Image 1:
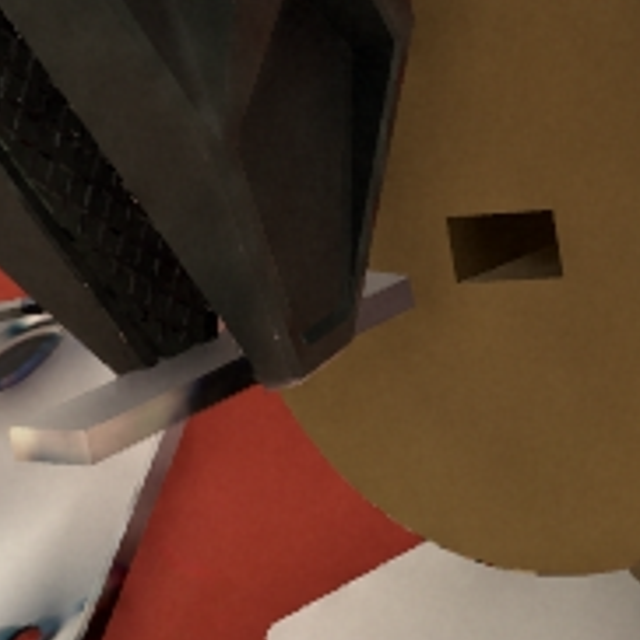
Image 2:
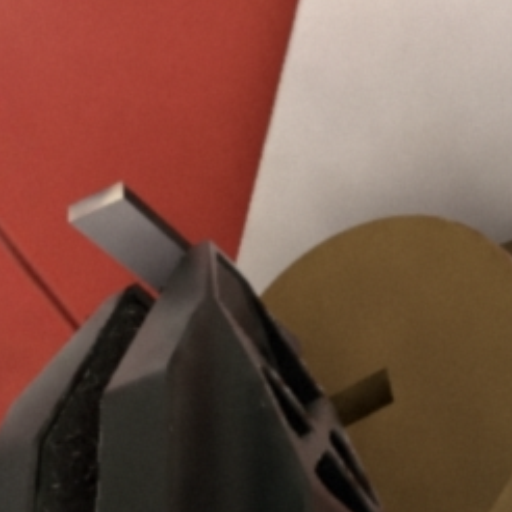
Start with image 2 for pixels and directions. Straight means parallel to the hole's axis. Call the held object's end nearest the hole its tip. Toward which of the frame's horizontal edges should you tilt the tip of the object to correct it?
Toward the top edge
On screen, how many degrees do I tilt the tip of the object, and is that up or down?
5.5°, up
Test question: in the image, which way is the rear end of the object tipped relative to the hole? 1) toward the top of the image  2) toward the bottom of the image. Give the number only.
1
